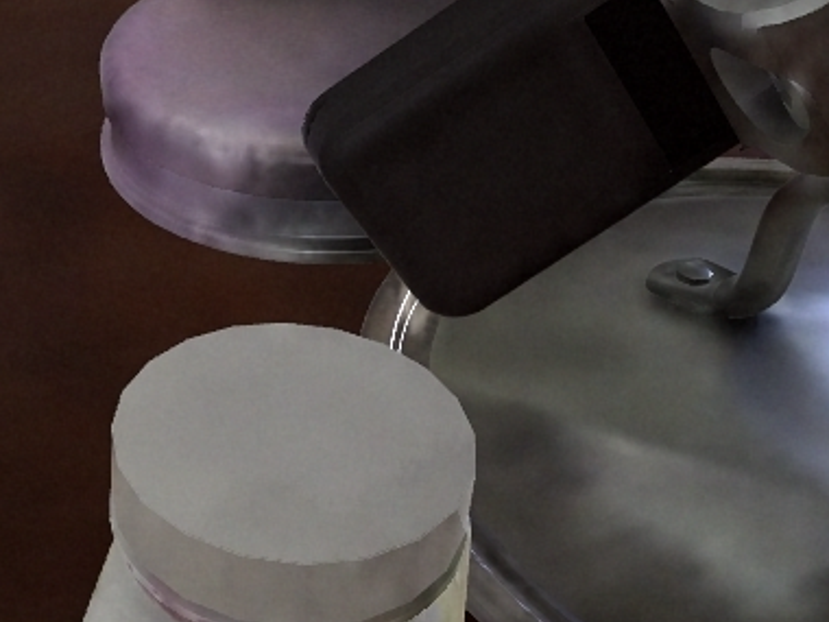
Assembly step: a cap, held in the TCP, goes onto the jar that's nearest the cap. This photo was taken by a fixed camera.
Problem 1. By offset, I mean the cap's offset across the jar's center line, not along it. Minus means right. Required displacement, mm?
1.8 mm
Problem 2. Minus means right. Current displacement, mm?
-1.8 mm
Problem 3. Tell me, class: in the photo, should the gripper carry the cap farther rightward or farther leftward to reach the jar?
It should carry it farther leftward.
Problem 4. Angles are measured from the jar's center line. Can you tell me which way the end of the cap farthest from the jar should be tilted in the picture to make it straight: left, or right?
Right
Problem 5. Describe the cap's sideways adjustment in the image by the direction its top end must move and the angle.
Right, 5.5°
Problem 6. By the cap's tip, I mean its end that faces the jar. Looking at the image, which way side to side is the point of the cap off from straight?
Right
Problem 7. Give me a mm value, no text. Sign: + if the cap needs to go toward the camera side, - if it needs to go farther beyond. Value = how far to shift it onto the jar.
0.9
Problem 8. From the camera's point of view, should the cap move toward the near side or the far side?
Toward the near side.
